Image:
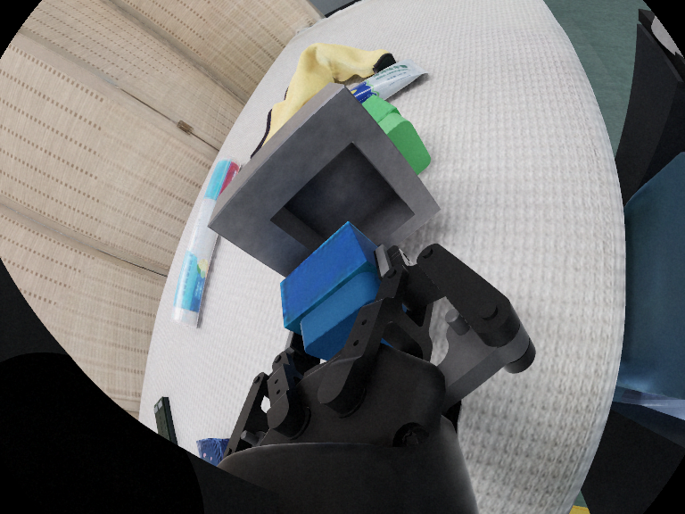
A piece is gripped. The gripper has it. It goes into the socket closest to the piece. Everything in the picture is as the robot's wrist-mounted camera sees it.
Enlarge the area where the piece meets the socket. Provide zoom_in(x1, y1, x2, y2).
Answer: zoom_in(220, 90, 530, 400)
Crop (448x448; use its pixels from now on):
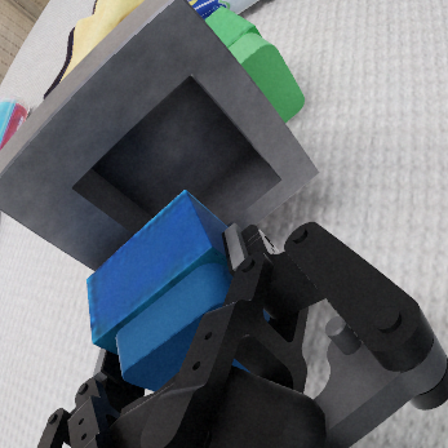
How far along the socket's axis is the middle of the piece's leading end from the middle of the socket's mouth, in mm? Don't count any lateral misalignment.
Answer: 4.1 mm
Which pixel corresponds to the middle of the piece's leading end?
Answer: [179, 269]
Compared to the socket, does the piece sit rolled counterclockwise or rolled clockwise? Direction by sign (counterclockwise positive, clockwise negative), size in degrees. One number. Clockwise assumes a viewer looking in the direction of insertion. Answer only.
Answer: 1.0
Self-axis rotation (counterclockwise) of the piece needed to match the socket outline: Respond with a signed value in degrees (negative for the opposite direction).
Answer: -1.0
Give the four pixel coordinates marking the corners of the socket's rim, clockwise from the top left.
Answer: [71, 188], [192, 73], [282, 179], [176, 265]
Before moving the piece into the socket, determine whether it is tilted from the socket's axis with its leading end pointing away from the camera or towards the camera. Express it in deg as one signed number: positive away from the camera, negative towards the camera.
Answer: -0.5
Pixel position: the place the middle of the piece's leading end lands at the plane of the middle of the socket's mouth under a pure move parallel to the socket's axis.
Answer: [177, 264]
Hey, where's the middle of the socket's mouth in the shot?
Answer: [183, 182]
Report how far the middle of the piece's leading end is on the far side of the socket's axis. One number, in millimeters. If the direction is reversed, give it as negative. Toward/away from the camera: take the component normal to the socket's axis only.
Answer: 42.4
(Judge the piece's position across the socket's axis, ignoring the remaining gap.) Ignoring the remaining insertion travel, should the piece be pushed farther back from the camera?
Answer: No.
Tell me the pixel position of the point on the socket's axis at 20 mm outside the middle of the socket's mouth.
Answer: [195, 208]
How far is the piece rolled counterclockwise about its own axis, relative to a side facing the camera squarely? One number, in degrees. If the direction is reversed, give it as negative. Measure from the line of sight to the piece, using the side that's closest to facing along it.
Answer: 27.7
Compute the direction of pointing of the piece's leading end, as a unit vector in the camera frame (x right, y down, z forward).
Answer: [-0.22, -0.61, 0.76]
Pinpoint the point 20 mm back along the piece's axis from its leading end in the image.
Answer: [190, 299]
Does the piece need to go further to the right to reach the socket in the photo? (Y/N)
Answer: Y
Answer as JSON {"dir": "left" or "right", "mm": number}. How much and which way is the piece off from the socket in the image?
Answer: {"dir": "left", "mm": 15.6}
